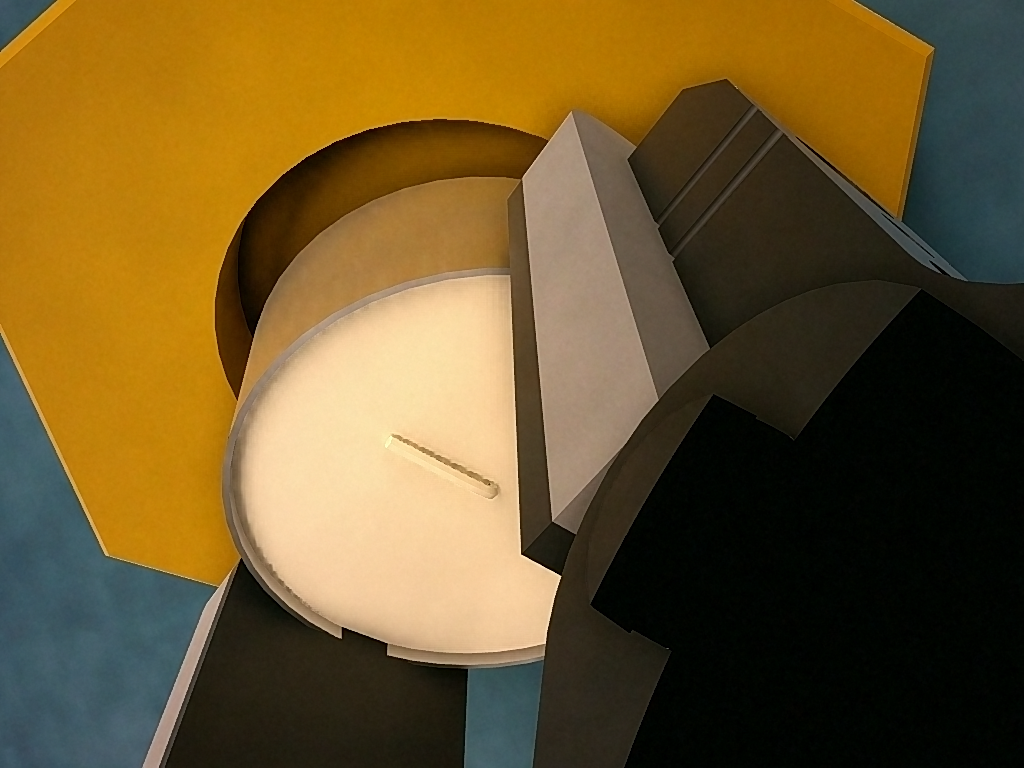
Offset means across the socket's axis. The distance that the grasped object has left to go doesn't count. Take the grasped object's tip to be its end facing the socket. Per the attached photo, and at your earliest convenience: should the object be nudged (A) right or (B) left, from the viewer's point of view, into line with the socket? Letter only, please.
B
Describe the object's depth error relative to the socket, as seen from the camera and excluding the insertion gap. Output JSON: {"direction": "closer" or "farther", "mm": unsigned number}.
{"direction": "farther", "mm": 2}
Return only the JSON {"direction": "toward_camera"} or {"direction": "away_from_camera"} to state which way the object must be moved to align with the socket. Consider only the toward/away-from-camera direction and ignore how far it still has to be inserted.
{"direction": "toward_camera"}
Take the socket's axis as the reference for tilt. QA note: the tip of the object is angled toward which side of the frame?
Left
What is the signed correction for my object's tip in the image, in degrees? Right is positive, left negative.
4°
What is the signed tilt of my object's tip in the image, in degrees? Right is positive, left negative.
-4°
